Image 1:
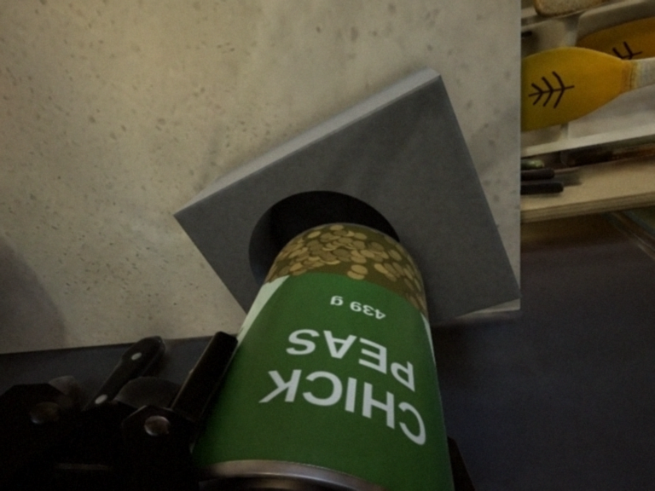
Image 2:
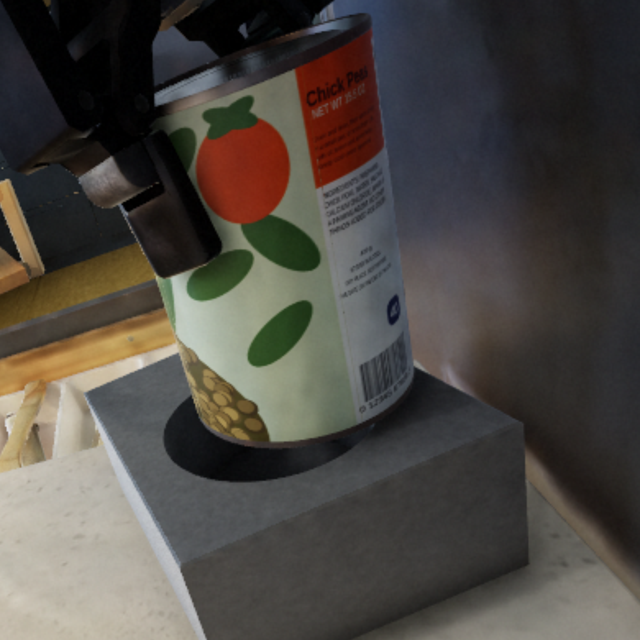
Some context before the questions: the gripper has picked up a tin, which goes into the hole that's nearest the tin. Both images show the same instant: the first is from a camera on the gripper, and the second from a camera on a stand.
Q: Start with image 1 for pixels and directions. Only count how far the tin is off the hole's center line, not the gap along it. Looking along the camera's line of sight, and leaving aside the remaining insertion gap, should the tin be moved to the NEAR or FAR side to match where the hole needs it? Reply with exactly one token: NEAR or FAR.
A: NEAR
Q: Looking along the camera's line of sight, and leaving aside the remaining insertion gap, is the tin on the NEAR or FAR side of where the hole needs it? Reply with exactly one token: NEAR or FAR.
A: FAR
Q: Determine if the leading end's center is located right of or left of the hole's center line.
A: Right
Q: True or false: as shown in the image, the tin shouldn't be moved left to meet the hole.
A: False
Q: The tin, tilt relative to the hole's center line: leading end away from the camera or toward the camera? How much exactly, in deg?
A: 0.1° toward
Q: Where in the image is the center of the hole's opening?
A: (324, 264)
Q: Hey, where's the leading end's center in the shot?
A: (345, 291)
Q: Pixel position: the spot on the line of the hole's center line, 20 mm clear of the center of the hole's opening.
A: (318, 288)
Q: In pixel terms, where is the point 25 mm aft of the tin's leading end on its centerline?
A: (339, 324)
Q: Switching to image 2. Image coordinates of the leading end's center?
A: (298, 387)
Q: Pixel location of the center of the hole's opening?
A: (264, 415)
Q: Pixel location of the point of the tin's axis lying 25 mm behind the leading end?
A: (285, 328)
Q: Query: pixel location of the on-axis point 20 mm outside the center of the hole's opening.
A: (252, 368)
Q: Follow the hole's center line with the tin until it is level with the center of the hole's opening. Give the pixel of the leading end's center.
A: (300, 394)
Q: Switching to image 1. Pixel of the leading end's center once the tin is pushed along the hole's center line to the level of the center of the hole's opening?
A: (345, 287)
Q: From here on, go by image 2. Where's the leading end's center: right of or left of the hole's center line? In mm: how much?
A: 14 mm right
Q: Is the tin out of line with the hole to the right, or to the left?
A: right
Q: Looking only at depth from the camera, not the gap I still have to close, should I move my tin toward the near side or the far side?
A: Toward the near side.
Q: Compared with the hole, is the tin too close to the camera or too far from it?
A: Too far
